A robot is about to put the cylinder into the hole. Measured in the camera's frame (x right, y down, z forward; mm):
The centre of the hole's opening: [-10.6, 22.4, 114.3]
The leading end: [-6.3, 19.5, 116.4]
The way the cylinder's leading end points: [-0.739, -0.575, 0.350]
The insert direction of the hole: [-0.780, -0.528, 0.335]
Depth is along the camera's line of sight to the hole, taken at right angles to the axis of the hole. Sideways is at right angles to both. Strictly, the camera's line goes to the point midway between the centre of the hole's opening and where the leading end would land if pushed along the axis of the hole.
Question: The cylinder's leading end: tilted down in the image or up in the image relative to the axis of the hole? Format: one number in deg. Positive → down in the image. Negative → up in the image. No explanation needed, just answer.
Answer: -4
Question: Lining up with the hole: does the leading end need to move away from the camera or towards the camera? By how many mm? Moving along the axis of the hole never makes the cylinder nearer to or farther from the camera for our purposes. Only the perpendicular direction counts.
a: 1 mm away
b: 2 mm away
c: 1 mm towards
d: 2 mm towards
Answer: d
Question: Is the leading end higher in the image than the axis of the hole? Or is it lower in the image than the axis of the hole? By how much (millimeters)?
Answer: 5 mm higher
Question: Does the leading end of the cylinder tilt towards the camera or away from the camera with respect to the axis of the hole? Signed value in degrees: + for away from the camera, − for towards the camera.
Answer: 0
